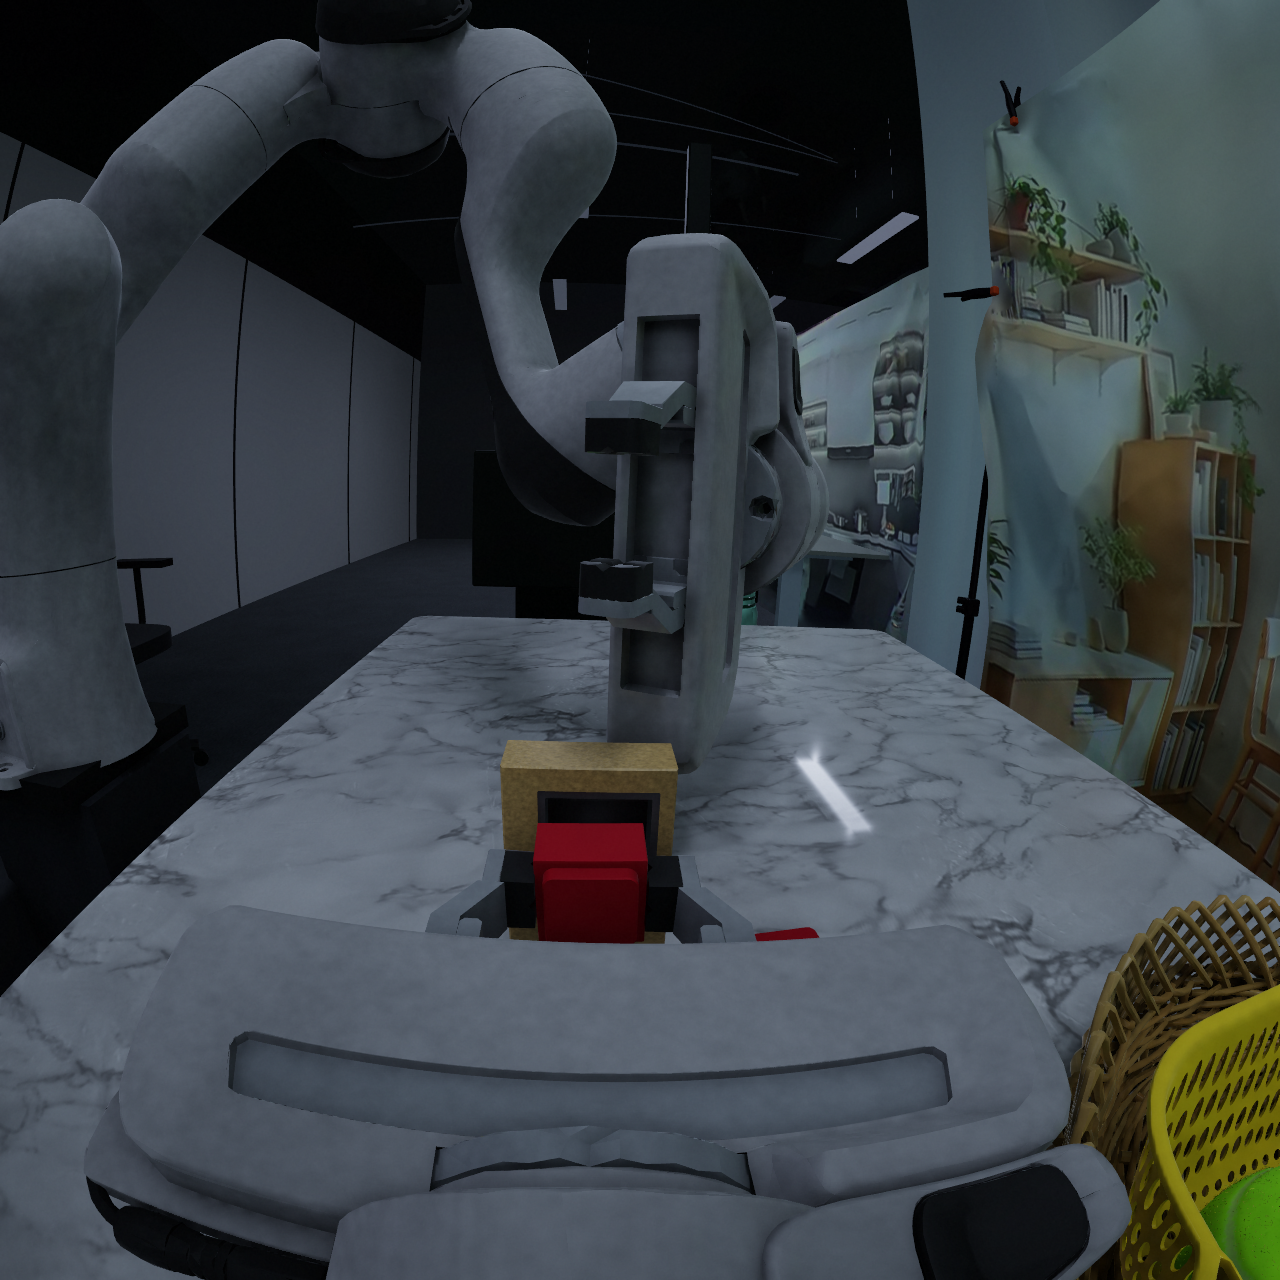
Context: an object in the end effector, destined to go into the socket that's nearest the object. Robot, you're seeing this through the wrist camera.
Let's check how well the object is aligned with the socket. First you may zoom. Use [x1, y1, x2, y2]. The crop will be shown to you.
[470, 730, 680, 940]
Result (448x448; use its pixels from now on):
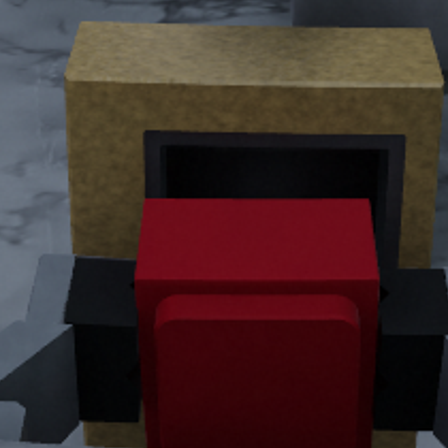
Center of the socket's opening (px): [272, 244]
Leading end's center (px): [257, 286]
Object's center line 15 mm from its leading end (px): [257, 352]
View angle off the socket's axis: 32 degrees
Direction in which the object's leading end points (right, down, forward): [-0.07, -0.31, 0.95]
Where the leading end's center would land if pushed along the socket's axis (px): [257, 243]
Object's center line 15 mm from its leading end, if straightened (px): [257, 346]
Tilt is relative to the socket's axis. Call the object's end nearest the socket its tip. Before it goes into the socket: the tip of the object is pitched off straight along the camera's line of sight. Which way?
Toward the lens
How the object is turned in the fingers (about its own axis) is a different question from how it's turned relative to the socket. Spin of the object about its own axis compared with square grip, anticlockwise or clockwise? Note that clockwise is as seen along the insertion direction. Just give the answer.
Anticlockwise
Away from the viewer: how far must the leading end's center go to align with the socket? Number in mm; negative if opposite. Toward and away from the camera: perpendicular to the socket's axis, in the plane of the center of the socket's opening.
0.3
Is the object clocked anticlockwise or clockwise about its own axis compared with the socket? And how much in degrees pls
1 degree anticlockwise
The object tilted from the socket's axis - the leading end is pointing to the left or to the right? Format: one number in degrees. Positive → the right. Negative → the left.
0
